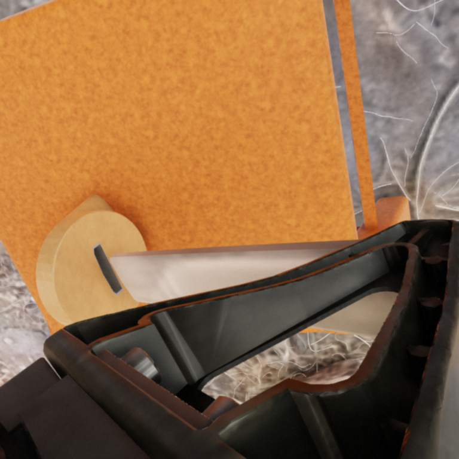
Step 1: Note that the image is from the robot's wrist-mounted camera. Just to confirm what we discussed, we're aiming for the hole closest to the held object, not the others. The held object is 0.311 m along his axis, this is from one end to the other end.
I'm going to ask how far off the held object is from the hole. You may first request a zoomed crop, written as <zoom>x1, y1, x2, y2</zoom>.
<zoom>90, 110, 350, 370</zoom>
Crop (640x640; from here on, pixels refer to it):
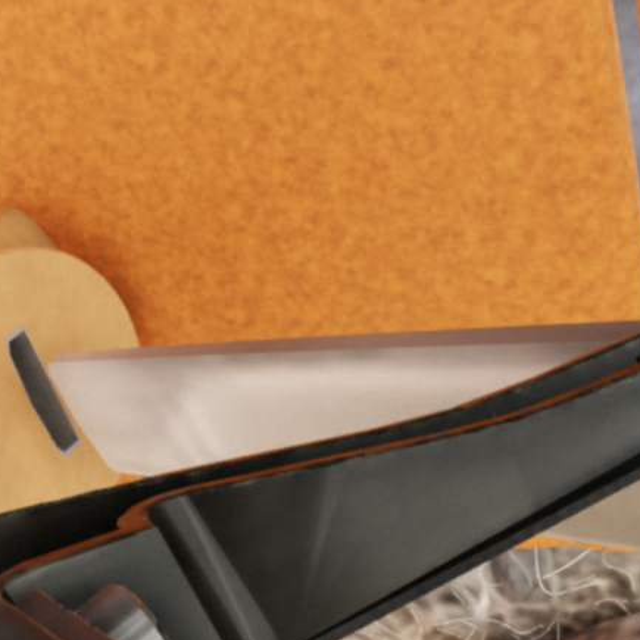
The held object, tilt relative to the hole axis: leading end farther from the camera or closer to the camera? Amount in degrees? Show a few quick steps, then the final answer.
If it were straight, the held object would be seen about 44° from end-on
It's seen about 26° from end-on
Its back end leans 44 - 26 = 18° closer to the camera, so its leading end points farther from the camera
=> farther, 18°
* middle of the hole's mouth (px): x=42, y=395
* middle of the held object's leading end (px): x=86, y=415
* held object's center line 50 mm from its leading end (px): x=215, y=423
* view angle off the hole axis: 41°
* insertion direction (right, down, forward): [-0.85, 0.01, 0.53]
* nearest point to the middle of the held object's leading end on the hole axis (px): x=87, y=397
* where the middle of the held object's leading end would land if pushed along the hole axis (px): x=40, y=411
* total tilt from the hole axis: 18°
